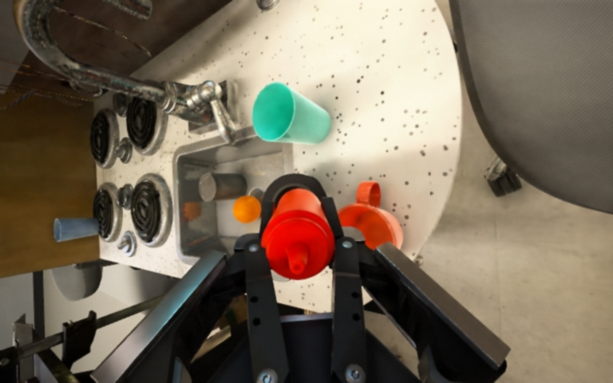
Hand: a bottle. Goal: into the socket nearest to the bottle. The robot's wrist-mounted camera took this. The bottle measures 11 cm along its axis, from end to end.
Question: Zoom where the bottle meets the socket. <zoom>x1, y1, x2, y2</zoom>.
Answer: <zoom>210, 150, 360, 300</zoom>
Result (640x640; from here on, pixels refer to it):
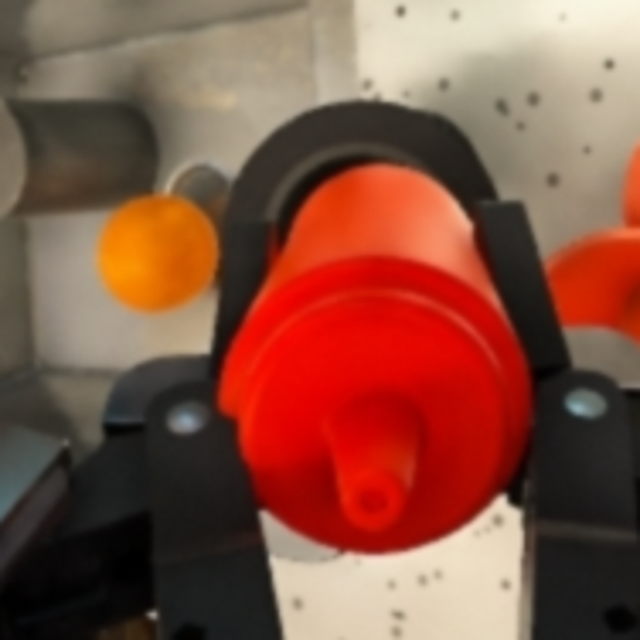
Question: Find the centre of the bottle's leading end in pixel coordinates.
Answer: [381, 253]
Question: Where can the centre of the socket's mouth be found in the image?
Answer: [364, 243]
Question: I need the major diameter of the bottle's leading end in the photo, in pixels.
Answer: 184 px
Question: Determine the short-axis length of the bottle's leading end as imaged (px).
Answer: 177 px
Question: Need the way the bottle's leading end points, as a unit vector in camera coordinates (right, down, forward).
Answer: [-0.09, -0.15, 0.98]
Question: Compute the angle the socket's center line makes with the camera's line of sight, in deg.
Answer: 6 degrees
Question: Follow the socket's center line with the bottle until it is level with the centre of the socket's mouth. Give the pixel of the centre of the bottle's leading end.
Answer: [376, 245]
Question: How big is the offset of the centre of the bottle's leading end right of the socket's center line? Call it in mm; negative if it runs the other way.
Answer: 2
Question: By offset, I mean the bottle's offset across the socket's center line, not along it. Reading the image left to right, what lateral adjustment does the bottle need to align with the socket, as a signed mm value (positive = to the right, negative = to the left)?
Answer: -2 mm
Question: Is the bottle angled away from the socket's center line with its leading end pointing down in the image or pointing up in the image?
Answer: up
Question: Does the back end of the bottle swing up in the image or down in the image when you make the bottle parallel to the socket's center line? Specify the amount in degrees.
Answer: up, 7 degrees
